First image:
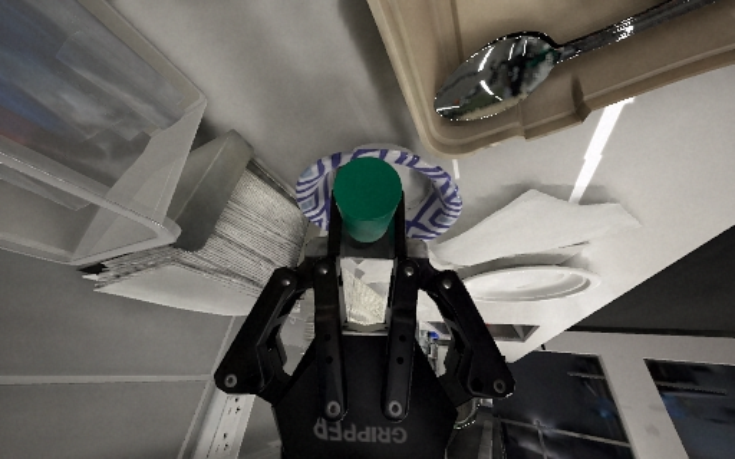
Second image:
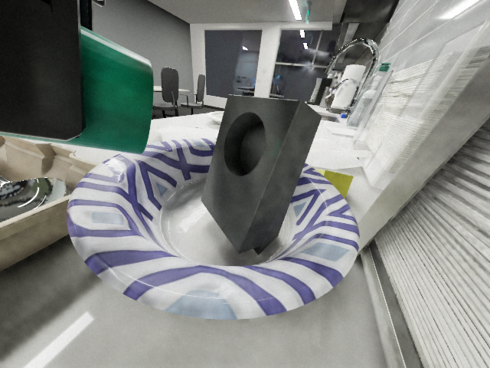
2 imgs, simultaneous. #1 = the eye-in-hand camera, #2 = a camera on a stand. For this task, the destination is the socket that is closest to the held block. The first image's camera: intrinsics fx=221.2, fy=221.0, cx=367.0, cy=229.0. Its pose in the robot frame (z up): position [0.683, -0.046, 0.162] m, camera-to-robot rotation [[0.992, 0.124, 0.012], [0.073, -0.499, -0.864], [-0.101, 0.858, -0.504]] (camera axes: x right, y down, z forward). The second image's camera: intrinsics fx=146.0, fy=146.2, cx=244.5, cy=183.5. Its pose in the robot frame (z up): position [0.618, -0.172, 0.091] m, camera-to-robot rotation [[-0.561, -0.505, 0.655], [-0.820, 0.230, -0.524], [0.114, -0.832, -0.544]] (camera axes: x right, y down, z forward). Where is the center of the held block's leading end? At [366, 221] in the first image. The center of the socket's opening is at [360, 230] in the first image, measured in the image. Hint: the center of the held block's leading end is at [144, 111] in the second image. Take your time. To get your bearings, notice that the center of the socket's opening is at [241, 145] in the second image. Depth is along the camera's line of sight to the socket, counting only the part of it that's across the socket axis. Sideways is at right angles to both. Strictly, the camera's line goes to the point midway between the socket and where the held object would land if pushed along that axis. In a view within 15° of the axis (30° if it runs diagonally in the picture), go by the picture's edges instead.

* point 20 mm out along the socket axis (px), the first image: [360, 225]
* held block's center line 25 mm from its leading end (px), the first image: [367, 210]
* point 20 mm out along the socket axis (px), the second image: [206, 135]
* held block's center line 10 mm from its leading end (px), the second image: [105, 99]
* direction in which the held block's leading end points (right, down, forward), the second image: [0.74, 0.03, 0.68]
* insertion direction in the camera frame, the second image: [0.75, 0.03, 0.66]
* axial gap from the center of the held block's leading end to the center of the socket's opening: 0.0419 m
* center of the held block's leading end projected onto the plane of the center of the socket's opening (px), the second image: [238, 139]
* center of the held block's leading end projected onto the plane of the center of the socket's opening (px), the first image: [364, 233]
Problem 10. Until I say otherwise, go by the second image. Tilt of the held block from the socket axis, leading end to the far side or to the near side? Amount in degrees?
far side, 1°
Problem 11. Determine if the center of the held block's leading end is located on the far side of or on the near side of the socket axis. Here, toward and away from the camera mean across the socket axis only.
far side
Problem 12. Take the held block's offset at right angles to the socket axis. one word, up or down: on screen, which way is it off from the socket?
up
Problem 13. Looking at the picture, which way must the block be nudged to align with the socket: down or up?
Down
